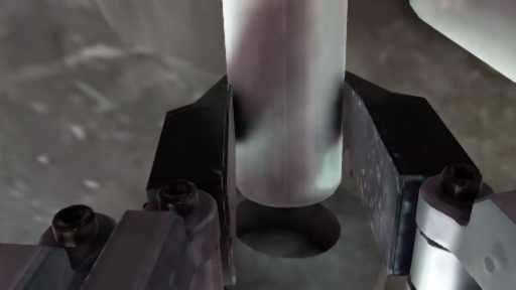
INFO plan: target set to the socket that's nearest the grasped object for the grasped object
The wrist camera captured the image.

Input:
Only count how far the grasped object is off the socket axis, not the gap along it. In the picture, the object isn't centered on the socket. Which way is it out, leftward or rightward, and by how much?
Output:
Leftward, 0.7 mm
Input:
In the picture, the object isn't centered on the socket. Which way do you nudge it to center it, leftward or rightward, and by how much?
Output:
Rightward, 0.7 mm
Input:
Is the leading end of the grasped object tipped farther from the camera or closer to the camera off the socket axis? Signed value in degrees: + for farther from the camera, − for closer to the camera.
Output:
-1
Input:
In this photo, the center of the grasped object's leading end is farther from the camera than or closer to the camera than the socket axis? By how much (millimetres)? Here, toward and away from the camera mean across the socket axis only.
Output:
farther, 6.4 mm
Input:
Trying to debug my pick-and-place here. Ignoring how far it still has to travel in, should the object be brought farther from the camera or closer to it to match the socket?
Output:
Closer
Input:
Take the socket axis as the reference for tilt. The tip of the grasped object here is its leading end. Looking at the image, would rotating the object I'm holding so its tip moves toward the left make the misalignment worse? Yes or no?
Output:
No
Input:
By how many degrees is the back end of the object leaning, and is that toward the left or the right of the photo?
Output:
7°, toward the left.
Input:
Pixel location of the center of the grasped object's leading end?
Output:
(287, 181)
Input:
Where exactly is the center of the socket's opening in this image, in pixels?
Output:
(285, 222)
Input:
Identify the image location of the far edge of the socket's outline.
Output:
(288, 193)
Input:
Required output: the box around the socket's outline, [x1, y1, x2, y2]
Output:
[229, 193, 340, 258]
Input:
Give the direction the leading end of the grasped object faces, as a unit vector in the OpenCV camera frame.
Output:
[0.04, 0.91, 0.42]
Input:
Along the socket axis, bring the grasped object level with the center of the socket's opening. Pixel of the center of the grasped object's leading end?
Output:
(283, 208)
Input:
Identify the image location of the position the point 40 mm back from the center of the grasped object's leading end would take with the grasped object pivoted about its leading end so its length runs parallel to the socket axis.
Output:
(305, 27)
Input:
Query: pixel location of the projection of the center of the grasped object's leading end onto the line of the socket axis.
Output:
(288, 194)
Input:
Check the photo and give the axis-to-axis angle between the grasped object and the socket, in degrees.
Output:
7°
